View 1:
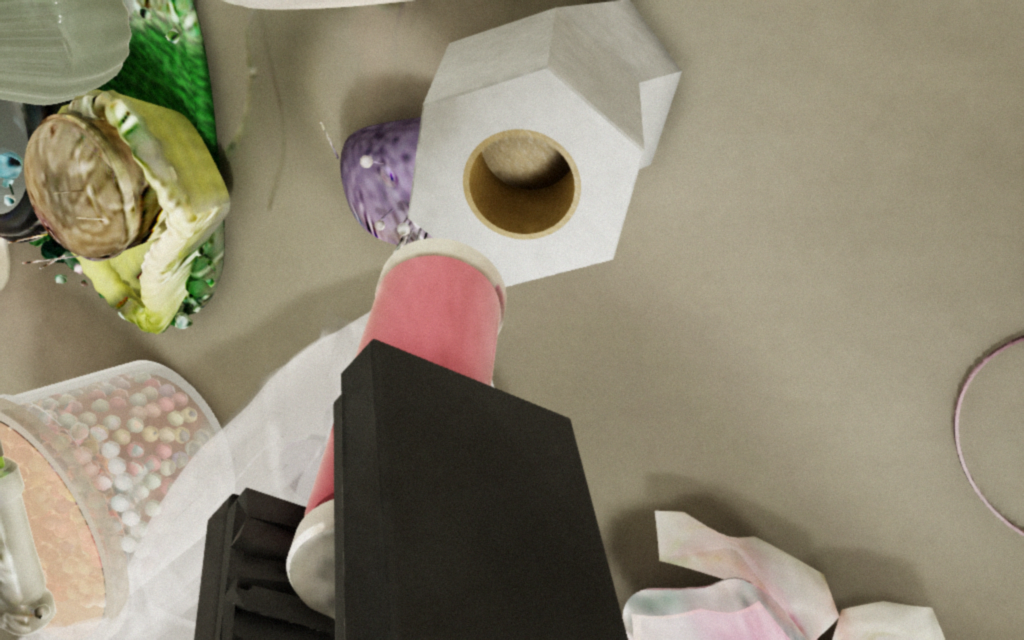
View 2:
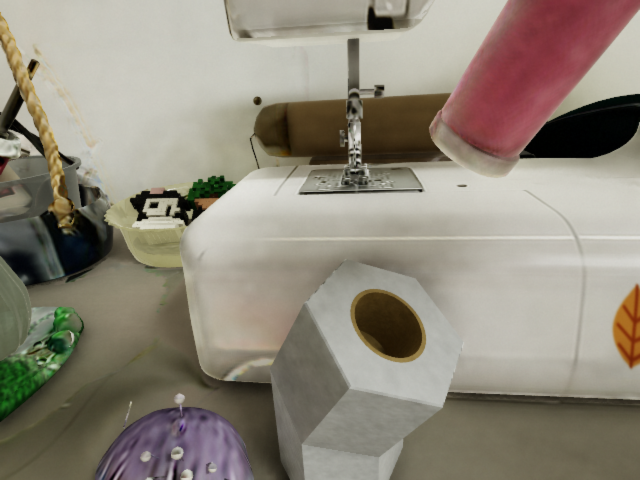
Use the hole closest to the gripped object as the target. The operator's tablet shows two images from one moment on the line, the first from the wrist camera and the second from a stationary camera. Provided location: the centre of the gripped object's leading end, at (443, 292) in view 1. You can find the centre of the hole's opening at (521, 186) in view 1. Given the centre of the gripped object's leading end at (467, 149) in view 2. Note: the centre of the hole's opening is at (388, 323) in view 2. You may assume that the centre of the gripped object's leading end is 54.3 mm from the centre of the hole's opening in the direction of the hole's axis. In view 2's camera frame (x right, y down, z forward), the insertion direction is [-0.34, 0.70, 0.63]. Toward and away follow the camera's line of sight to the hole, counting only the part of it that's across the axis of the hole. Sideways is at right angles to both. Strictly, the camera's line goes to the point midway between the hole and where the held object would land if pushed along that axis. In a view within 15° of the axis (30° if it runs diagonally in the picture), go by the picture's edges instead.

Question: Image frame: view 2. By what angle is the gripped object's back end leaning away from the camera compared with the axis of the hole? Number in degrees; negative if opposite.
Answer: -2

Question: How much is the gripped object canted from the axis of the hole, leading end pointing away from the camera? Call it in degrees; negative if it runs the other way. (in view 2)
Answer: 2

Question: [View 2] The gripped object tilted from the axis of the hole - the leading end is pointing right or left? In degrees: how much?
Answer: 1° left

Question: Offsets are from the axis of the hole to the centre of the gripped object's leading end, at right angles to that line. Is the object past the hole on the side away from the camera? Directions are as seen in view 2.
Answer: Yes

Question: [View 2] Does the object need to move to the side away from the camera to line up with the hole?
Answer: No
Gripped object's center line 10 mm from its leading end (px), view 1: (434, 329)
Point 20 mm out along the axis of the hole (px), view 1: (514, 232)
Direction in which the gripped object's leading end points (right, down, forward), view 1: [0.07, -0.59, 0.80]
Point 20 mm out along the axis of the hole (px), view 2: (422, 281)
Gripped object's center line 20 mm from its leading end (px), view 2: (527, 65)
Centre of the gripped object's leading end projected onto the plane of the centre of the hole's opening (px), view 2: (369, 293)
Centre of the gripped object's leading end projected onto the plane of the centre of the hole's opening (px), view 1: (480, 152)

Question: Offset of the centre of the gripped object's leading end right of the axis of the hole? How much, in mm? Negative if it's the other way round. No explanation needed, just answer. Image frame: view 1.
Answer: -10.0

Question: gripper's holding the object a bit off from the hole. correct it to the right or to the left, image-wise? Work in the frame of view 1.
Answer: to the right
